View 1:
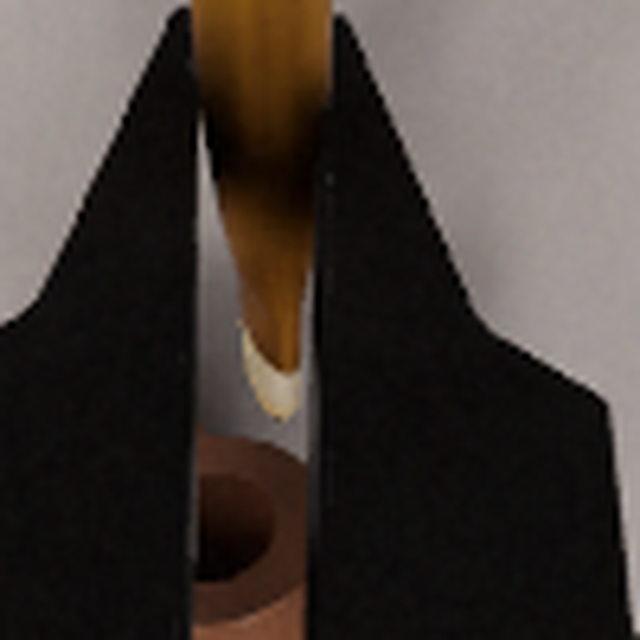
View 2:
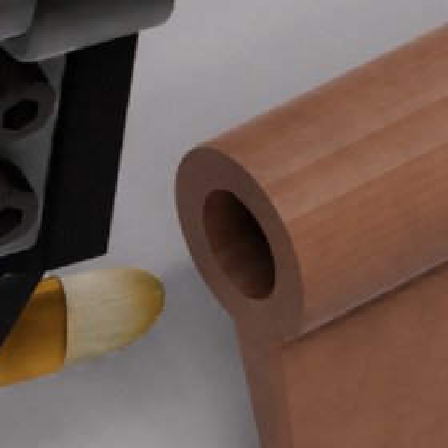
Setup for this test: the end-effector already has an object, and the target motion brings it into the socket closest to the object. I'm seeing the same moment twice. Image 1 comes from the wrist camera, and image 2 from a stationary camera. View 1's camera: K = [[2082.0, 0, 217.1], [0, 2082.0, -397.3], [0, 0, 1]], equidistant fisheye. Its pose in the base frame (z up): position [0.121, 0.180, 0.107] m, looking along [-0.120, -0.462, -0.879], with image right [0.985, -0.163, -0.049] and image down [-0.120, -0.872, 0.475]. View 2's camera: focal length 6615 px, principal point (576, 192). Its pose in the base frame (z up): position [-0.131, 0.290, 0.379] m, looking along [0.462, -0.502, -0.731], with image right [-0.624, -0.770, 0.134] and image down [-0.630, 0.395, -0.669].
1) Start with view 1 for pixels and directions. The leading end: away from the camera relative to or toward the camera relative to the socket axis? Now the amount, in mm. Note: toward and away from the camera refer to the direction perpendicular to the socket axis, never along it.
6.7 mm away

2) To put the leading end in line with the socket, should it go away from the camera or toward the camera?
Toward

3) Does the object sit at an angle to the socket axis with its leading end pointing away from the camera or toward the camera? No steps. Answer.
Away

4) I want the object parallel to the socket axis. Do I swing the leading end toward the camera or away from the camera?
Toward
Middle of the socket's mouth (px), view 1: (210, 527)
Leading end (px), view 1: (272, 405)
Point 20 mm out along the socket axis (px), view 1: (152, 321)
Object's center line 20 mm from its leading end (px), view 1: (267, 221)
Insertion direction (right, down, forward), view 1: [0.16, 0.87, 0.46]
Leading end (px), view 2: (167, 294)
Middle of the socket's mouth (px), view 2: (239, 244)
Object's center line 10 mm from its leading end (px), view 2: (47, 326)
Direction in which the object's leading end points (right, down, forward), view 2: [0.82, -0.22, 0.53]
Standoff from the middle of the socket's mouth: 2.5 mm
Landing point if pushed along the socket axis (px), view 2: (194, 280)
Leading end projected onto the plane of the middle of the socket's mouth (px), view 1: (278, 429)
